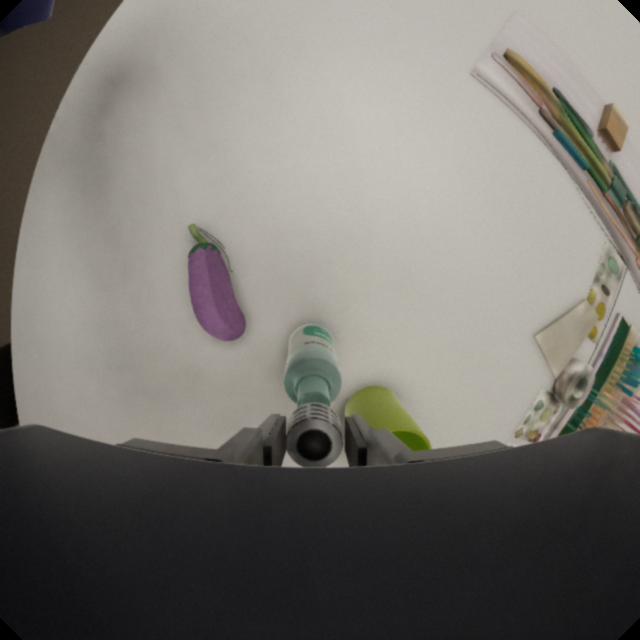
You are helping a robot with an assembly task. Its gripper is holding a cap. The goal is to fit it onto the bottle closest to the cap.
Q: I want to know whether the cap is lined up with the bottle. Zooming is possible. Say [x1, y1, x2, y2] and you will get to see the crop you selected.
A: [250, 360, 400, 510]
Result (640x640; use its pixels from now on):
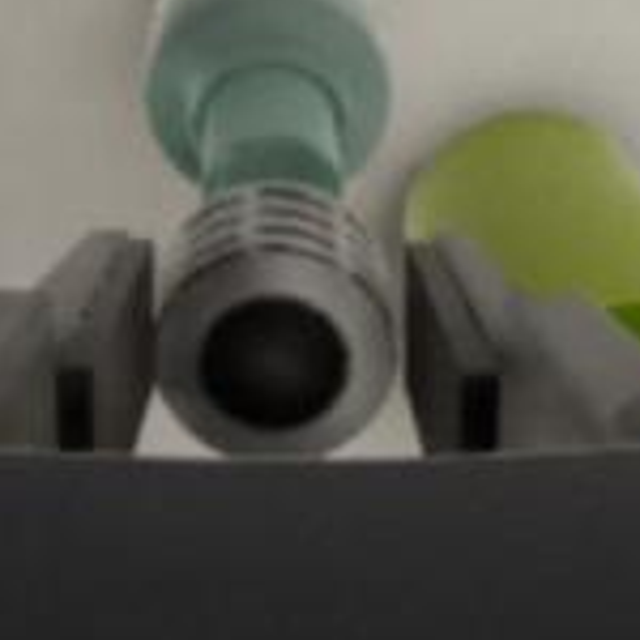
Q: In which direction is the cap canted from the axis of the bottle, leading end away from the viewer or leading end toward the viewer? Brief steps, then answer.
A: If it were straight, the cap would be seen about 35° from end-on
It's seen about 20° from end-on
Its rear end leans 35 - 20 = 15° toward the viewer, so its leading end points away from the viewer
Answer: Away
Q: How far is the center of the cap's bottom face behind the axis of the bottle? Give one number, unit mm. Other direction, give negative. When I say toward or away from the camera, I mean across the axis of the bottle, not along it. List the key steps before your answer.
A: Leading end at (274, 287), bottle at (272, 195)
Gap along the axis ≈ 29.7 mm
Pushed straight on, it lands at (269, 167)
Its miss has a component of 29.0 px toward the viewer
Scale that way ≈ 6.02 px/mm
Offset = 29.0 / 6.02 = 4.8 mm
Answer: -4.8
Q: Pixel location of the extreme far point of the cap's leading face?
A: (277, 389)
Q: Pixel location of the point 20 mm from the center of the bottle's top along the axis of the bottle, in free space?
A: (275, 275)
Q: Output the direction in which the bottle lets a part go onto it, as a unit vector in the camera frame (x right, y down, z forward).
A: [-0.04, -0.26, 0.97]
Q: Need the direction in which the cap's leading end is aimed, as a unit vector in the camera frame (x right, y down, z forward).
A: [-0.02, 0.00, 1.00]
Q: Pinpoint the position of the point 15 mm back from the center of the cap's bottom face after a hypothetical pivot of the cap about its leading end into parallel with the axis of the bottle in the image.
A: (277, 364)
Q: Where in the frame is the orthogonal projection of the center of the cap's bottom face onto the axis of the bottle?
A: (277, 319)
